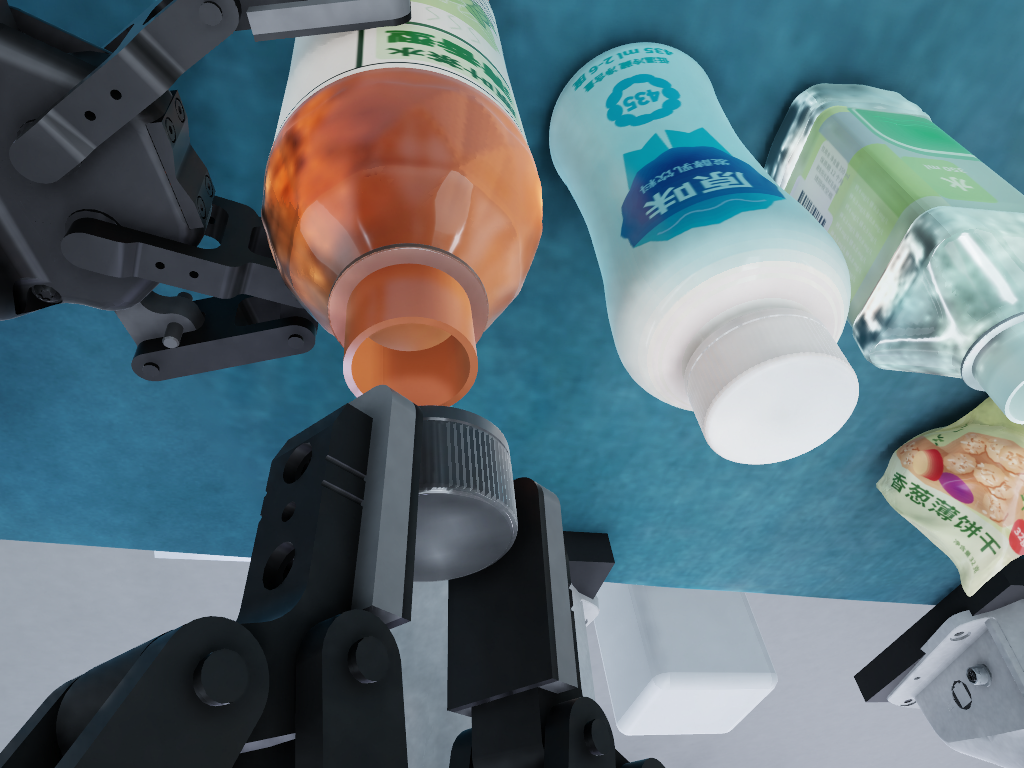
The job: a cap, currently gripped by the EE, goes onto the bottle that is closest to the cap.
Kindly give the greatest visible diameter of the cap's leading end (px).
166
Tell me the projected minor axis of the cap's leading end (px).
100
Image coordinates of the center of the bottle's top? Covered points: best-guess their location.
(411, 369)
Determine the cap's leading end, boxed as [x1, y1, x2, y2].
[343, 404, 509, 505]
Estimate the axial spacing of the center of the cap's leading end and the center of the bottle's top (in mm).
15
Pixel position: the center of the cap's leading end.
(427, 458)
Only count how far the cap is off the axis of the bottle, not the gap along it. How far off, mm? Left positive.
-2 mm
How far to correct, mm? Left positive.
2 mm
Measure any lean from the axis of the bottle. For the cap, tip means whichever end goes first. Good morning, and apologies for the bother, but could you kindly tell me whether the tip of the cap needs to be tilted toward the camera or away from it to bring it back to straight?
Away
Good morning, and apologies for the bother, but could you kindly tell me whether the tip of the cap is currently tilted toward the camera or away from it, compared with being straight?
Toward
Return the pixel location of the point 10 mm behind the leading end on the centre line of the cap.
(428, 505)
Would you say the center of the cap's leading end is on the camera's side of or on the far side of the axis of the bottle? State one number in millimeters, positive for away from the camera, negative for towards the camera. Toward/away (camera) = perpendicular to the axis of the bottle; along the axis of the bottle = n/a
9
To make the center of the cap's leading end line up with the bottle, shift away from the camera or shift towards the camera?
towards
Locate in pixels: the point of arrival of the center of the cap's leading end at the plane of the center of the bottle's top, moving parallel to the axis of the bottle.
(424, 402)
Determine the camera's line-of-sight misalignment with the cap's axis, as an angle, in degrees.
53
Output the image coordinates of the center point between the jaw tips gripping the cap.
(436, 492)
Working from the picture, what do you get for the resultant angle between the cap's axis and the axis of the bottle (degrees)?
4
